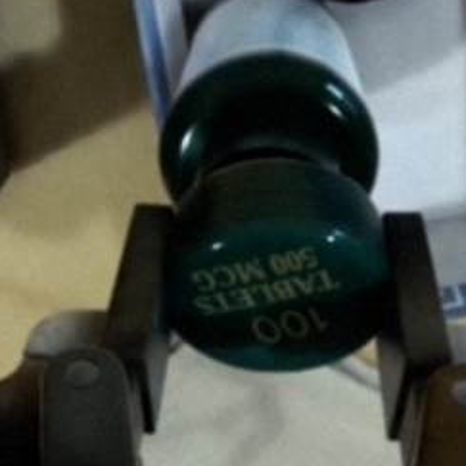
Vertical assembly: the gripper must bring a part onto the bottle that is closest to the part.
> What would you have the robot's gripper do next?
Swing the part's rear end 14° closer to the camera, pivoting on its leading end. Move the part 1.7 mm left. Then guide it straight on.
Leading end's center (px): [277, 238]
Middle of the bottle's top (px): [268, 218]
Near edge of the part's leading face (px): [277, 156]
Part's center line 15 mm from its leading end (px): [277, 299]
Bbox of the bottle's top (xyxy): [189, 147, 347, 283]
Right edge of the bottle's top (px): [347, 218]
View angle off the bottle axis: 30°
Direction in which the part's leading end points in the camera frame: [-0.03, -0.53, 0.85]
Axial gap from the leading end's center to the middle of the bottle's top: 8.2 mm
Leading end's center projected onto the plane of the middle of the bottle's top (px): [276, 217]
